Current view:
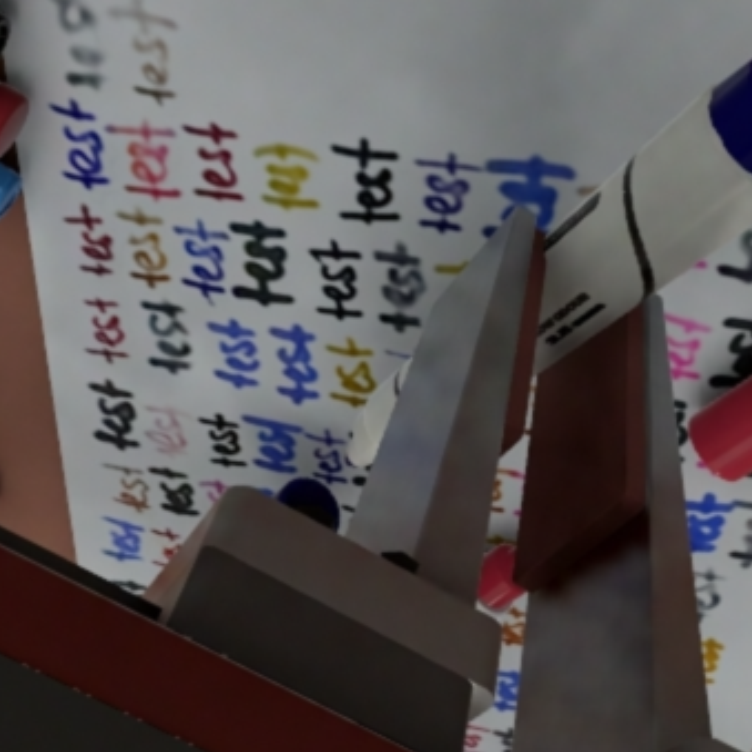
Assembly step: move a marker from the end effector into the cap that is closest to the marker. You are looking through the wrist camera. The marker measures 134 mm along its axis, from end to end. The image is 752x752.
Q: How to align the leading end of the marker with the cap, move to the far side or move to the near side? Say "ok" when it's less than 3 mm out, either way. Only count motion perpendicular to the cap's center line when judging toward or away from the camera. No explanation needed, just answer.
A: ok
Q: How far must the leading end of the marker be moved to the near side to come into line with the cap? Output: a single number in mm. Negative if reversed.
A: 2
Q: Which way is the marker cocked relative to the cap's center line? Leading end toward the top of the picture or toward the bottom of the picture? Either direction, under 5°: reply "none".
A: none
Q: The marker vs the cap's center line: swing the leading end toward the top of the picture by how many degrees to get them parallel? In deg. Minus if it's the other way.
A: -0.4
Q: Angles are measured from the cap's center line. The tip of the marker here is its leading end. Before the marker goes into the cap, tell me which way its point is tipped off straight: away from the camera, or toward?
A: Away
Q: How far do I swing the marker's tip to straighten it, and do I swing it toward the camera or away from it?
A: 15.9°, toward the camera
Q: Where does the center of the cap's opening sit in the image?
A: [311, 509]
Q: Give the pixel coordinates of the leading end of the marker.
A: [348, 462]
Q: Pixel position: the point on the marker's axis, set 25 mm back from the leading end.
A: [395, 424]
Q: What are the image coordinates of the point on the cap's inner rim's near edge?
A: [292, 524]
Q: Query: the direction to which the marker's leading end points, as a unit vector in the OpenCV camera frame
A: [-0.46, 0.48, 0.75]
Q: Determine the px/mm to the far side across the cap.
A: 3.4
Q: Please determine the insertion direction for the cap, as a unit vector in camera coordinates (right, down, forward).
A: [-0.61, 0.58, 0.54]
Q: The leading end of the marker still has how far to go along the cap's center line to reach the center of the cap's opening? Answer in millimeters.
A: 16 mm
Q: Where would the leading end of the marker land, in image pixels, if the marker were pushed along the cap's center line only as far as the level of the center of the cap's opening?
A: [308, 494]
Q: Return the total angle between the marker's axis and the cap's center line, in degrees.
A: 15.9
